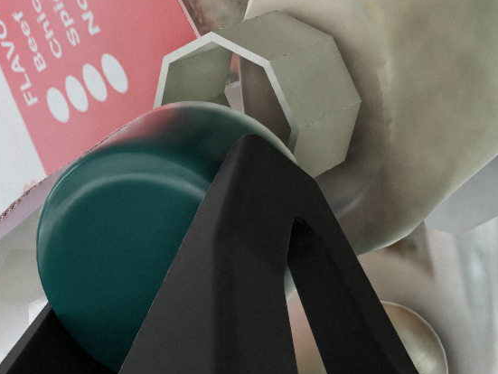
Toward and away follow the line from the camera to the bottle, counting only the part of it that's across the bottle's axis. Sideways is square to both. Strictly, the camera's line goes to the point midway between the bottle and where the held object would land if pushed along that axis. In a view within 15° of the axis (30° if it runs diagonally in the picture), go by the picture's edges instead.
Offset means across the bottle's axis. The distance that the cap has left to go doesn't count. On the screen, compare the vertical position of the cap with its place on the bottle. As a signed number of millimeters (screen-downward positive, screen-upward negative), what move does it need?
-11.4 mm
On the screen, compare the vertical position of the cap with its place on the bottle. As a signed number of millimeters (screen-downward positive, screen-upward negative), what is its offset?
+11.4 mm
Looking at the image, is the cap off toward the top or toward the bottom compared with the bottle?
It's off toward the bottom of the image.
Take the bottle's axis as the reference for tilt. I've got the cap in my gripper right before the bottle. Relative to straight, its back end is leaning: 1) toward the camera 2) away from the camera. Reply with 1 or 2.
1
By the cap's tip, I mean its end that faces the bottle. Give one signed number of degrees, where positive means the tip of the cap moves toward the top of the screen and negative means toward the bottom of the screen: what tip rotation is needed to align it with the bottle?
-9
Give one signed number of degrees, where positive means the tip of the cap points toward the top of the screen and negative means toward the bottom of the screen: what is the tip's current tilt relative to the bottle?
9
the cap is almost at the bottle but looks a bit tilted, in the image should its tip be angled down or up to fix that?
its tip should be angled down.
